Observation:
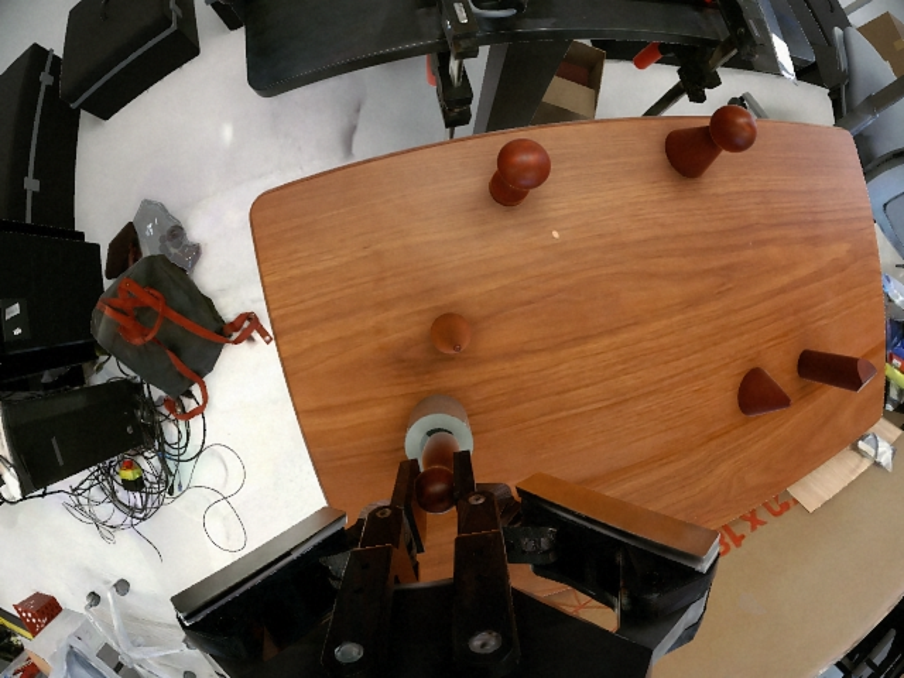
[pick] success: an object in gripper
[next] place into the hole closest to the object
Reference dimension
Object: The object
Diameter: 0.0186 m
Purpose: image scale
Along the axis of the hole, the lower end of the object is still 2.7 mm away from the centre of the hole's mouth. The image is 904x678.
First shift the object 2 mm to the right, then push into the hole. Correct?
No. That move goes the wrong way. Tilt the object's tail end 2 degrees to the right and 6 degrees away from the viewer, pivoting on its leading end. Move the object 2 mm to the left. Then push it straight in.
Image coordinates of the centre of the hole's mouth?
(439, 446)
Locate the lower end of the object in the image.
(442, 447)
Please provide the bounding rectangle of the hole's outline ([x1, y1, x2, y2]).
[419, 428, 458, 463]
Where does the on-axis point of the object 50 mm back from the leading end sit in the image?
(438, 479)
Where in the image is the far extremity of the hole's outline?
(439, 463)
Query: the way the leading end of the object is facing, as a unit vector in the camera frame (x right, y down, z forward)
[0.01, 0.01, 1.00]
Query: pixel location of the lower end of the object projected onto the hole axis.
(439, 448)
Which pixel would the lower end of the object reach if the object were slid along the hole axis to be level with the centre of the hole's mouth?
(442, 446)
